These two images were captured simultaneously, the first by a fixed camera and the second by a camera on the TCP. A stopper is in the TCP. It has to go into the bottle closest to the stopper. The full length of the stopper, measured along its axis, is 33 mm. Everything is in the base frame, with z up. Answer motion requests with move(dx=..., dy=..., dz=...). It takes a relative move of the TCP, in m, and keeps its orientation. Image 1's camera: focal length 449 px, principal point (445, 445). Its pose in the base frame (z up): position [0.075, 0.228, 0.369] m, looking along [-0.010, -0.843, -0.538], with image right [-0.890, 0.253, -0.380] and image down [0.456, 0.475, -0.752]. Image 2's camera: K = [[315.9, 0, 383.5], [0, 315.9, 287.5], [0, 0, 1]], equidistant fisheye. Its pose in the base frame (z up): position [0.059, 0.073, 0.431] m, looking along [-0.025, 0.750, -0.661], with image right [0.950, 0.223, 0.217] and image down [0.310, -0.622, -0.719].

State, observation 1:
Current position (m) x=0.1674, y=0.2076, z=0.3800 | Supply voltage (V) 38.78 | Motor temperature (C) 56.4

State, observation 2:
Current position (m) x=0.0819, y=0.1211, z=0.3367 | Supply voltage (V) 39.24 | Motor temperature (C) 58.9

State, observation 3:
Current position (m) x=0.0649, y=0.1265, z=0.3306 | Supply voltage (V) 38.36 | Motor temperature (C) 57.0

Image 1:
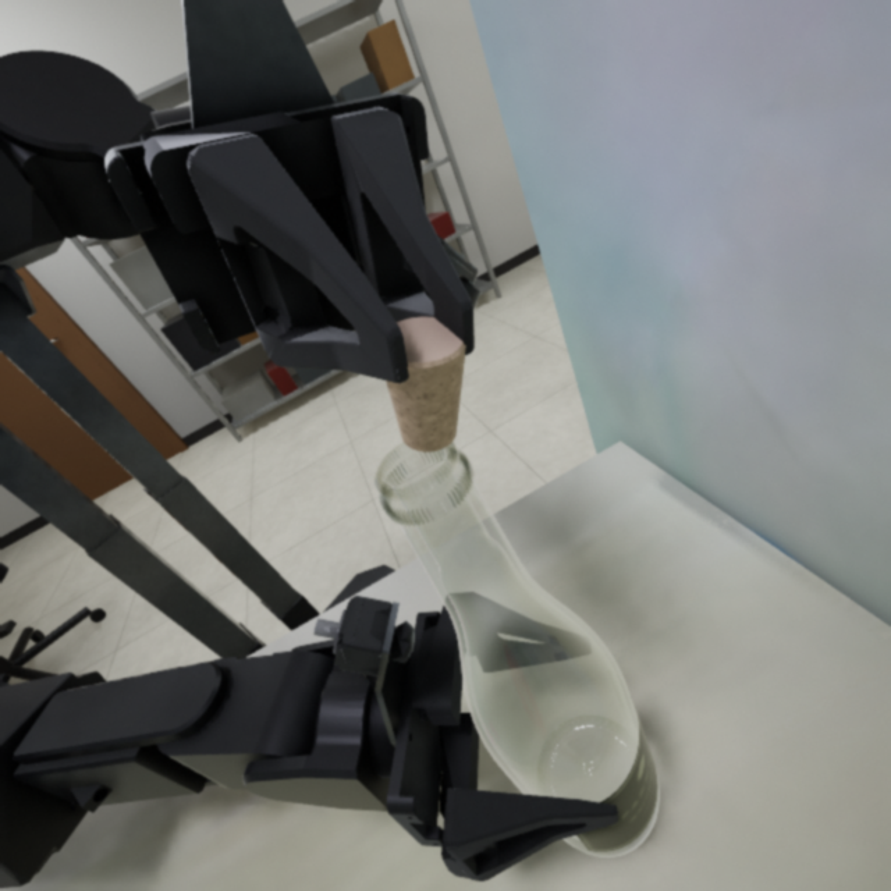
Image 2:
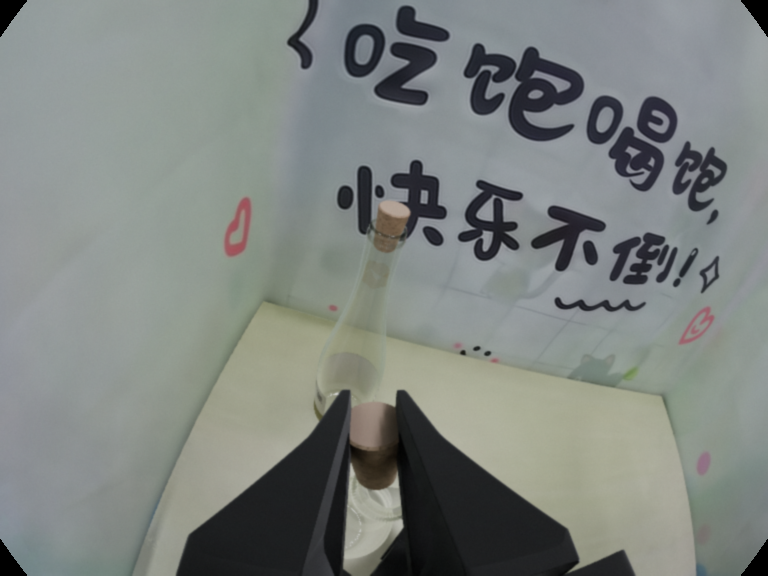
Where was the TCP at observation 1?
x=0.1674, y=0.2076, z=0.3800
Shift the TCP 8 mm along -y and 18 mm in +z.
move(dx=0.0000, dy=-0.0080, dz=0.0180)
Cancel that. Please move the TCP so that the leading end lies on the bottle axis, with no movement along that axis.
move(dx=0.0083, dy=-0.0014, dz=0.0000)
